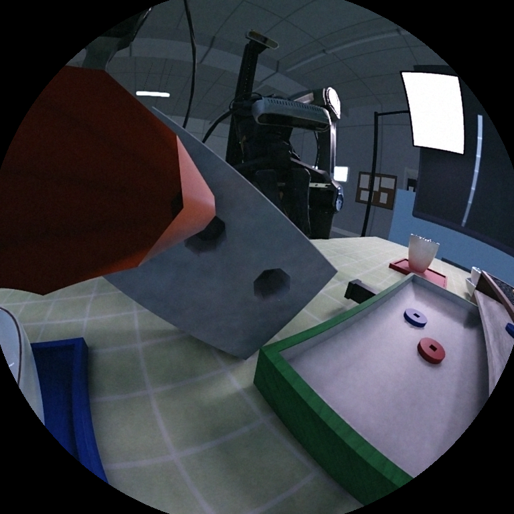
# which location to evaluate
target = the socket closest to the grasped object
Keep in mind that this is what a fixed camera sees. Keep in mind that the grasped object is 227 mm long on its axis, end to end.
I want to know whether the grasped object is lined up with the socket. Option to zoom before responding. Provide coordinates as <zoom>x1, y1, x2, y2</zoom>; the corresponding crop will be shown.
<zoom>90, 130, 280, 320</zoom>
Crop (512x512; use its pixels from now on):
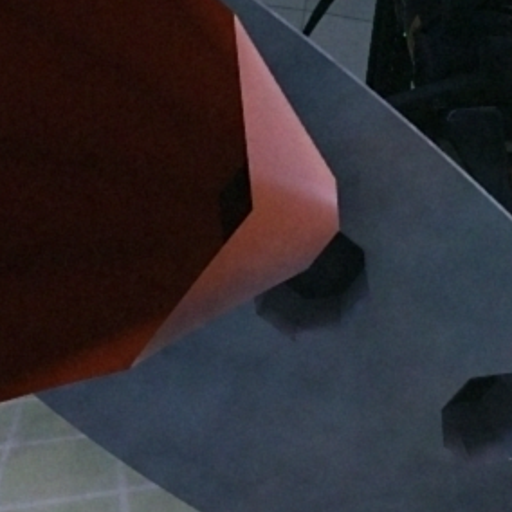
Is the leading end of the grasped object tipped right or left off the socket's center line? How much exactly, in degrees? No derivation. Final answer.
Right, 2°
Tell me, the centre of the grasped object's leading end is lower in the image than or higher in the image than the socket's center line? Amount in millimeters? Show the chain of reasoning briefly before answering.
Leading end at [277, 211], socket at [309, 283]
Gap along the axis ≈ 9.4 mm
Pushed straight in, it lands at [286, 205]
Its miss has a component of 79.3 px up in the image
Scale that way ≈ 6.48 px/mm
Offset = 79.3 / 6.48 = 12.2 mm
=> Higher, 12.2 mm
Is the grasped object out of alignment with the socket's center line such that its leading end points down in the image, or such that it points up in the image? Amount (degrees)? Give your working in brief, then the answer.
Leading end at [277, 211]
30 mm back along its center line: [206, 193]
If it were straight, that would be at [224, 249]
The difference has a component of 57.8 px up in the image
At about 13.33 px/mm, that's 57.8 / 13.33 = 4.3 mm
Its tail end leans asin(4.3 / 30) = 8° that way, so its leading end points down in the image
=> Down, 8°
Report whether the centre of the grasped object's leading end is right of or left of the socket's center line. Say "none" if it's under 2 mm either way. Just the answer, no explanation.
Left
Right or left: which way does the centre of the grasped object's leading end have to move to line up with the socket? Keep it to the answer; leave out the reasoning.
Right
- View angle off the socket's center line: 14°
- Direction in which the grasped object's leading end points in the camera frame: [-0.16, -0.21, 0.97]
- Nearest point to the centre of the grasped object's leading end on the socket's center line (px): [305, 299]
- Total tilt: 9°
